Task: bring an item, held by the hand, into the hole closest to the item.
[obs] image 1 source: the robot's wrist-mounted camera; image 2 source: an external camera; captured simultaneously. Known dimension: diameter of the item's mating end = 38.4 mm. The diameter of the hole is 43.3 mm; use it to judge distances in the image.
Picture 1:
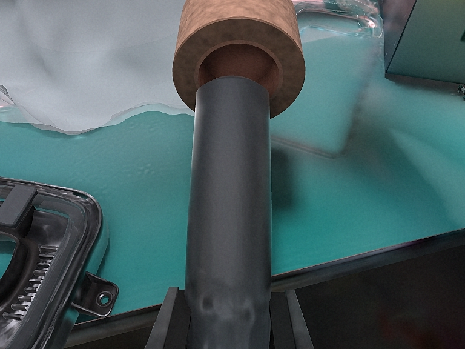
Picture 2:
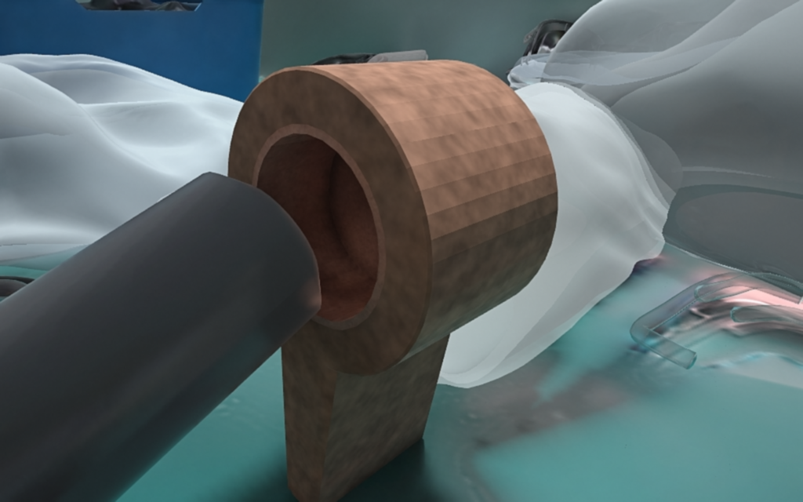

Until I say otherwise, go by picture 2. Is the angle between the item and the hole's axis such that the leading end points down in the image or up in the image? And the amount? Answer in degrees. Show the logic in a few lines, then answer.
Leading end at (276, 233)
50 mm back along its center line: (64, 397)
If it were straight, that would be at (13, 309)
The difference has a component of 103.2 px down in the image
At about 5.92 px/mm, that's 103.2 / 5.92 = 17.4 mm
Its back end leans asin(17.4 / 50) = 20° that way, so its leading end points up in the image
So: up, 20°
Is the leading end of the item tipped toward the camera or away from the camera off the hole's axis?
toward
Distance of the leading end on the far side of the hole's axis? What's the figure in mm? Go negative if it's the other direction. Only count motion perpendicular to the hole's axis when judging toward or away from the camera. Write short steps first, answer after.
Picture 2: leading end at (276, 233), hole at (311, 230)
Picture 1: leading end at (233, 87), hole at (238, 79)
Let g be the gap along the axis, d the offset away from picture 2's camera, and s the offset downward in picture 2
s ≈ -1.6 mm
In picture 2 it looks 7.3 mm out along the axis: 0.82 g + 0.57 d = 7.3
In picture 1 it looks -2.9 mm across the axis (right is positive): -0.91 d + 0.4 s = -2.9
Solving: g = 7.2 mm, d = 2.5 mm
So: 2.5
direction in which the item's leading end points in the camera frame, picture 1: [0.03, -0.97, 0.24]
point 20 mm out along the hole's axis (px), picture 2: (232, 254)
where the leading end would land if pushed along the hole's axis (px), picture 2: (303, 225)
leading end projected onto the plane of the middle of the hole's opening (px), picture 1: (233, 78)
